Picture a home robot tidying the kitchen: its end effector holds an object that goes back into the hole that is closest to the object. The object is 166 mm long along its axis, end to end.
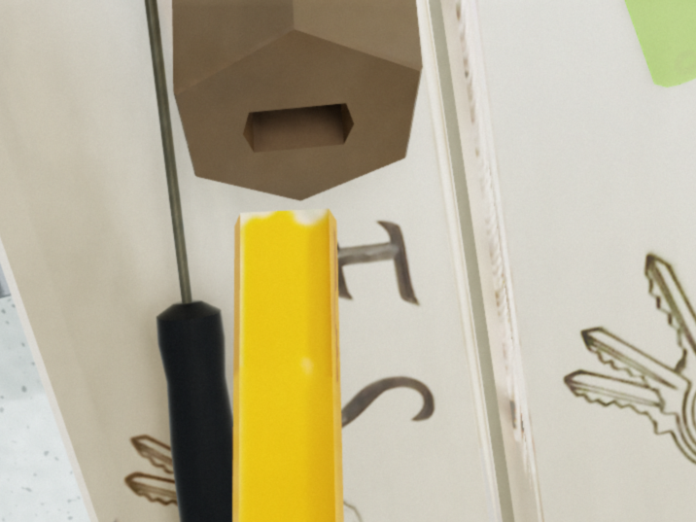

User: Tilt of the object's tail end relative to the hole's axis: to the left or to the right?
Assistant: left
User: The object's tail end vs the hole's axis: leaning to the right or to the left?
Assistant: left
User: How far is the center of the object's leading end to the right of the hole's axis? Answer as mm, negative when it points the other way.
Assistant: -3
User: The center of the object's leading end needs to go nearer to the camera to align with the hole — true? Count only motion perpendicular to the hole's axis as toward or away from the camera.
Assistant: no
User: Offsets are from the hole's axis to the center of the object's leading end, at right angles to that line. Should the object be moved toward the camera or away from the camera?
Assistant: away from the camera
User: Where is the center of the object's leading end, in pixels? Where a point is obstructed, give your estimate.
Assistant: [285, 223]
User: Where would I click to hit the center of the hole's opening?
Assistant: [298, 128]
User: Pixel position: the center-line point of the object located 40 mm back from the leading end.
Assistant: [287, 457]
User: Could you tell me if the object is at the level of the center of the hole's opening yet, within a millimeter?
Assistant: no
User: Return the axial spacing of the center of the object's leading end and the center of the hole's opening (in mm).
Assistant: 26 mm
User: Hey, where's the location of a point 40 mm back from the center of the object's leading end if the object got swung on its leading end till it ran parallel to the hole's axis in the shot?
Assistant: [296, 456]
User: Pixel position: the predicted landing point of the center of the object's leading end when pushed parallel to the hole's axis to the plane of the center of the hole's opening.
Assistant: [278, 90]
